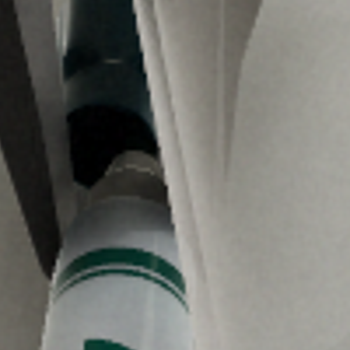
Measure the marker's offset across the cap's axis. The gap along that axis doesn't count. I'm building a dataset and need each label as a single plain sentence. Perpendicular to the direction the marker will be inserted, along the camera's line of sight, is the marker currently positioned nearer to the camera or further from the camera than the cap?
It is positioned nearer to the camera.
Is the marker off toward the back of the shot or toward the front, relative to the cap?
Toward the front
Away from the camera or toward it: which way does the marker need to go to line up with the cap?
away
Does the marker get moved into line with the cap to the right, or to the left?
left
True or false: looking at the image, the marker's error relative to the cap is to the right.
True
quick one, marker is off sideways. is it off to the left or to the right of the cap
to the right
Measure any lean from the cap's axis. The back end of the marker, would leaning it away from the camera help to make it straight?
Yes
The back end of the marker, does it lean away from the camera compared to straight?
No
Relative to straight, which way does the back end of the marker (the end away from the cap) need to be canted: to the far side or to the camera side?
Far side
